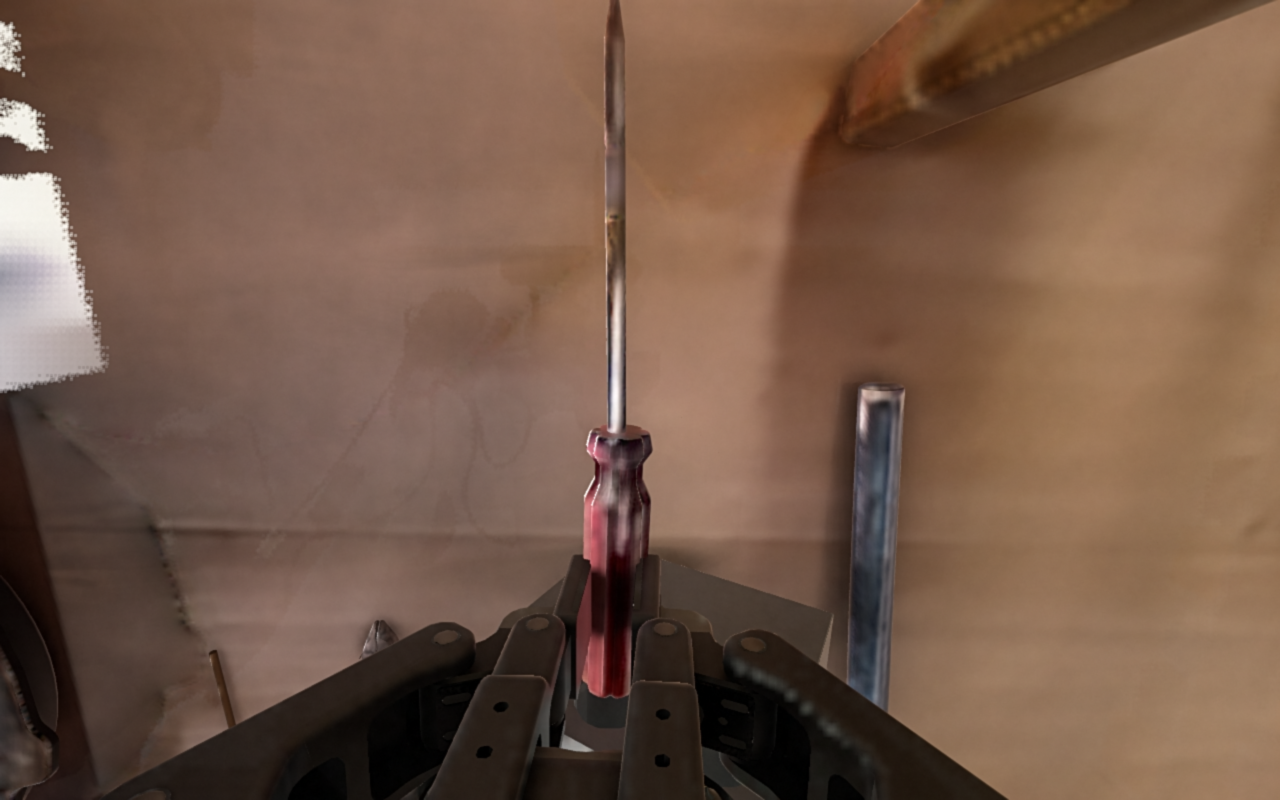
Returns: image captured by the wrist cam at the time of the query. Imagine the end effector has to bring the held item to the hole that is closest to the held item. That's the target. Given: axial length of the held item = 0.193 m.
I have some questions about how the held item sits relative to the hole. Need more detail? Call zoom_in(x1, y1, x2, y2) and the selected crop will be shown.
zoom_in(460, 440, 820, 800)
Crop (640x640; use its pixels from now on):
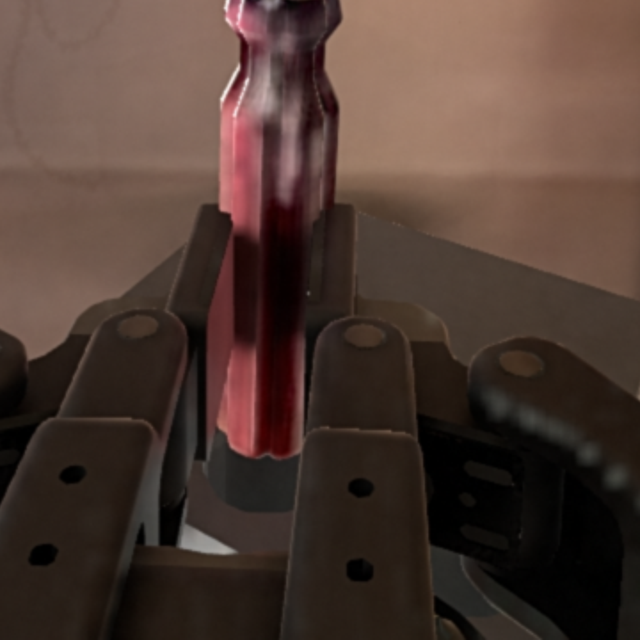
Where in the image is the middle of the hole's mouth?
(267, 459)
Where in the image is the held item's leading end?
(269, 429)
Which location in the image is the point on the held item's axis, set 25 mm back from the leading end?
(272, 308)
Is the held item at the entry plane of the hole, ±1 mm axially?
no
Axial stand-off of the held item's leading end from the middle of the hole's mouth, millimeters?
4.8 mm
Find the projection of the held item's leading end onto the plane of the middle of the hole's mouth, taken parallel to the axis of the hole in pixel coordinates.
(269, 451)
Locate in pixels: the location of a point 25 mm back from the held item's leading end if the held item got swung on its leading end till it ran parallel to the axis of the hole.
(270, 310)
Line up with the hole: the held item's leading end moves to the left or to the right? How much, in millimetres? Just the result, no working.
0.4 mm left
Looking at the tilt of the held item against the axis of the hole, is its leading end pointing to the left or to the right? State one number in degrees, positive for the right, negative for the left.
-1
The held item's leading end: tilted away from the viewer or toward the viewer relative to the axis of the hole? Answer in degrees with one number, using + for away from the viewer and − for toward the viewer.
-1
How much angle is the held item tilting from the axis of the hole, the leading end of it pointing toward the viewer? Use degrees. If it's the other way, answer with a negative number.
1
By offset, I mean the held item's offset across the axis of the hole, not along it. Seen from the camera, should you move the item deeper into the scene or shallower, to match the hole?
Shallower
